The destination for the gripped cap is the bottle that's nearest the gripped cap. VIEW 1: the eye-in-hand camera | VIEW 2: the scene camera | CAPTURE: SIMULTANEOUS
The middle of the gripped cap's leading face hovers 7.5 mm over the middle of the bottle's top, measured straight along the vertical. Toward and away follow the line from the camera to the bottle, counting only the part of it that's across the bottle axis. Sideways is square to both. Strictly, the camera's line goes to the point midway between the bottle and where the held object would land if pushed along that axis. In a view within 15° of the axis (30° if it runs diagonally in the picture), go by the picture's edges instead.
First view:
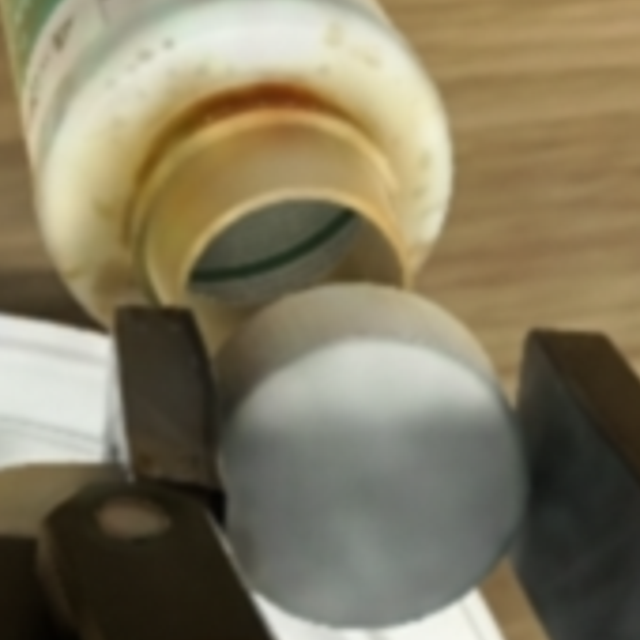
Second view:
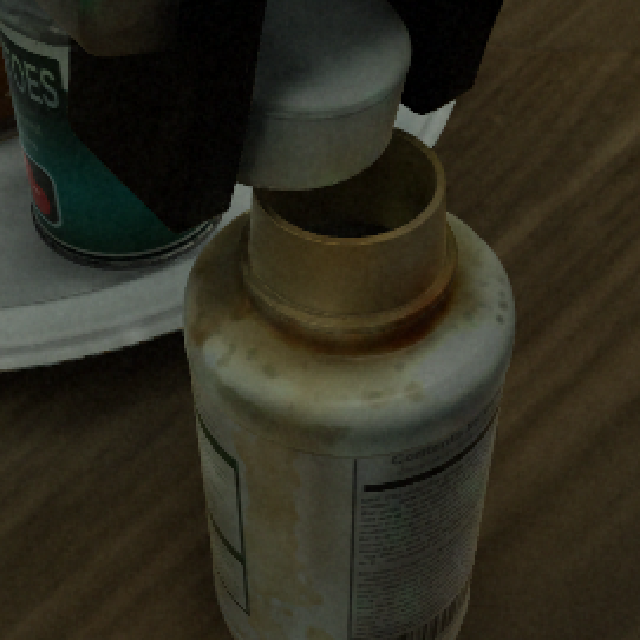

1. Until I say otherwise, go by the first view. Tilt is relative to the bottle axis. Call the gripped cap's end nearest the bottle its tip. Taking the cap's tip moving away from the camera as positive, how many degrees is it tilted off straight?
10.5°
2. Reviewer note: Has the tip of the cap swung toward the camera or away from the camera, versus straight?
The tip has swung 10.5° away from the camera.
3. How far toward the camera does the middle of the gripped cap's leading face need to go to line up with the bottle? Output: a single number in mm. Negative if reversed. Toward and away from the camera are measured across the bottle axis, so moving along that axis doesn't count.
9.5
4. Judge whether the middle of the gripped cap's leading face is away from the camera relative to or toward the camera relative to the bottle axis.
Away
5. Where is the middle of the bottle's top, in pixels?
[294, 298]
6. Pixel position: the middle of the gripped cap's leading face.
[345, 428]
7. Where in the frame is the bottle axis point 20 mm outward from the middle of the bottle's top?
[349, 430]
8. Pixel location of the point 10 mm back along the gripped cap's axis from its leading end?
[367, 482]
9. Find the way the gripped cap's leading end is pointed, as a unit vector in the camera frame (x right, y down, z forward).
[-0.04, -0.20, 0.98]
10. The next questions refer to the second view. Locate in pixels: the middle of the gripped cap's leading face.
[272, 107]
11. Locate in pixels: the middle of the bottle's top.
[347, 177]
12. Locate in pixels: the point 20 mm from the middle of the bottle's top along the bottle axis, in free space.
[352, 34]
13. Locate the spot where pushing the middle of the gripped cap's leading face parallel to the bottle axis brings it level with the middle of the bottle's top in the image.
[273, 157]
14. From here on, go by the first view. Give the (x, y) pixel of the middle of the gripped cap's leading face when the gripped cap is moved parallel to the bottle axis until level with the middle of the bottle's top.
[325, 380]
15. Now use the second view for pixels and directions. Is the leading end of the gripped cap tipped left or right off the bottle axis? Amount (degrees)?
Left, 9.7°
